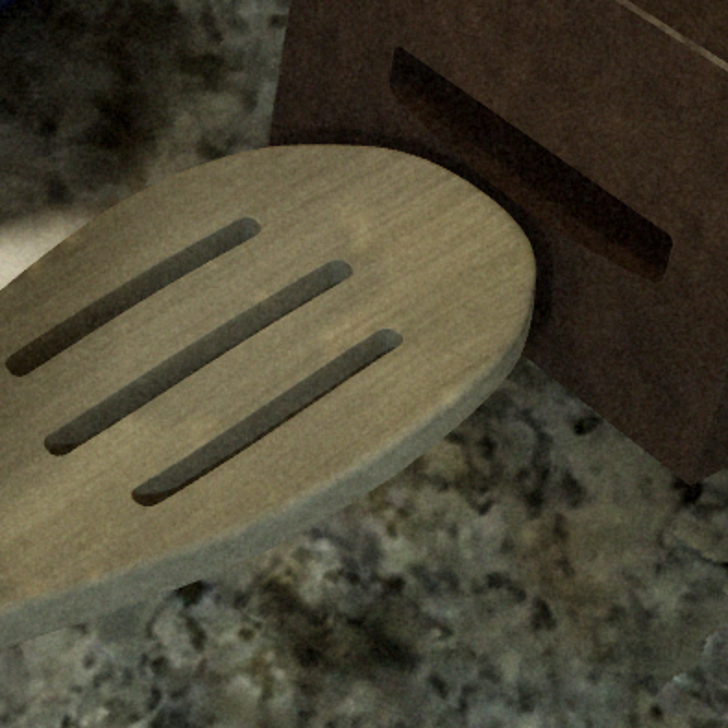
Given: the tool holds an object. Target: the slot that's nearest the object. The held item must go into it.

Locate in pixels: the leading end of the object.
[481, 202]
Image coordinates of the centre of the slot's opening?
[520, 168]
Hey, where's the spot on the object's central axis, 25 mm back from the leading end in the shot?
[344, 283]
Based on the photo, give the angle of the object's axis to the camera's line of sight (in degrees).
58°
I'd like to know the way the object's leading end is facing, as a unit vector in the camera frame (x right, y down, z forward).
[0.71, -0.46, 0.53]
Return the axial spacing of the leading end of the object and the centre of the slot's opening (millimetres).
5.4 mm
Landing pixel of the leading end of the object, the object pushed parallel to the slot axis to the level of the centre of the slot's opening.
[508, 193]
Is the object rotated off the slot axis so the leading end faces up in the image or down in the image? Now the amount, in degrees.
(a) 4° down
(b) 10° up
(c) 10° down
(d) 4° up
b
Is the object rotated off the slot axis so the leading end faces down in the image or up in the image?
Up
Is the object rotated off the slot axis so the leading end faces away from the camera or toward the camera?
Toward
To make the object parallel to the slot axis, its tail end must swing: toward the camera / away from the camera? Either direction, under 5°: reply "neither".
Toward
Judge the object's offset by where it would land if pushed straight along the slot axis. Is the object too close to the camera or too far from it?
Too far
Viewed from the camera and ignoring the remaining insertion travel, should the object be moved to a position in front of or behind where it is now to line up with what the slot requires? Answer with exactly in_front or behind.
in_front
